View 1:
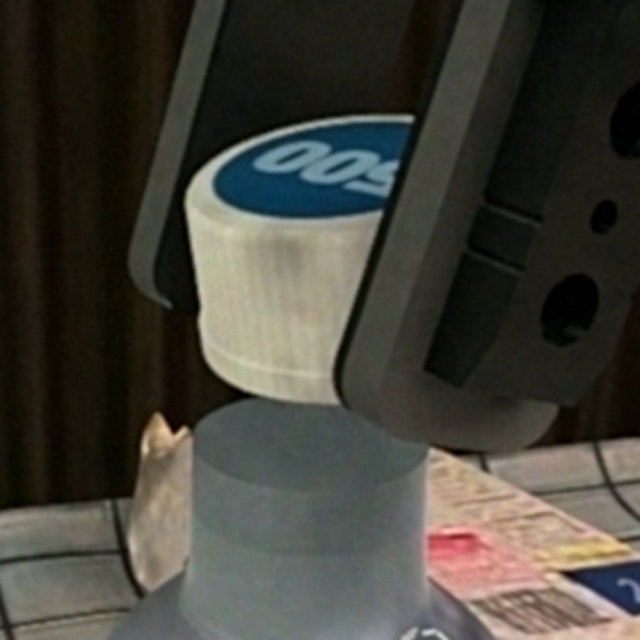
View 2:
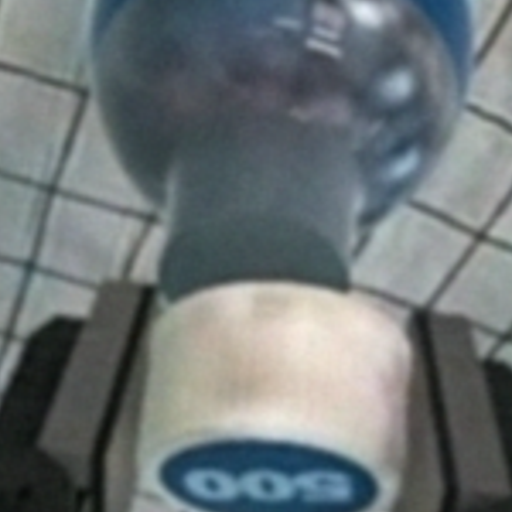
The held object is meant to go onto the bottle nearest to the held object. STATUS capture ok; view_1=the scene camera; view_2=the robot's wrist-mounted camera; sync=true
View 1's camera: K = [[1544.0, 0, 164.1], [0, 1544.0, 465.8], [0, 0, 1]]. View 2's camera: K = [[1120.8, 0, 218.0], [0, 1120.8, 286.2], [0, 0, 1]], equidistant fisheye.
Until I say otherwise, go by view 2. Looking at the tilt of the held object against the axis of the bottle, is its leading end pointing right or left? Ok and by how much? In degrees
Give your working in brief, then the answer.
Leading end at (279,354)
10 mm back along its center line: (273,429)
If it were straight, that would be at (273,422)
The difference has a component of 0.9 px right
At about 8.77 px/mm, that's 0.9 / 8.77 = 0.1 mm
Its back end leans asin(0.1 / 10) = 1° that way, so its leading end points left
Final answer: Left, 1 deg

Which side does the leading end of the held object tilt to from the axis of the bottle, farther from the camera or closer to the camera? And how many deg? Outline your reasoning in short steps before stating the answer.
If it were straight, the held object would be seen about 51° from end-on
It's seen about 61° from end-on
Its back end leans 61 - 51 = 10° farther from the camera, so its leading end points closer to the camera
Final answer: Closer, 10 deg

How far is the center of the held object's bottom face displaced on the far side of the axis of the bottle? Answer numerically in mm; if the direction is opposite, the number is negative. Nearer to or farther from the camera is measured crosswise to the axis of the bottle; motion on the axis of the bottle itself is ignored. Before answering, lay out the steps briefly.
View 2: leading end at (279,354), bottle at (253,282)
View 1: leading end at (357,327), bottle at (310,439)
Let g be the gap along the axis, d the offset away from view 2's camera, and s the offset to the right in view 2
s ≈ 4.1 mm
In view 2 it looks 8.0 mm out along the axis: 0.74 g + 0.68 d - 0.01 s = 8.0
In view 1 it looks 11.3 mm out along the axis: 0.91 g - 0.24 d - 0.33 s = 11.3
Solving: g = 13.2 mm, d = -2.6 mm
Final answer: -2.6
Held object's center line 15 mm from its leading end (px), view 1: (343,187)
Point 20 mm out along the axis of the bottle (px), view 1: (315,256)
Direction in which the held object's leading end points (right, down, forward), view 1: [0.15, 0.85, 0.51]
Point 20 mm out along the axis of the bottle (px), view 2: (238,408)
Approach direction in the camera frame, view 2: [0.10, -0.73, 0.67]
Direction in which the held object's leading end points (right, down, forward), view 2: [0.10, -0.84, 0.54]
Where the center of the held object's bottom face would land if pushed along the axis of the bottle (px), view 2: (287,273)
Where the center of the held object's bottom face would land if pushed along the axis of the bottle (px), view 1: (352,447)
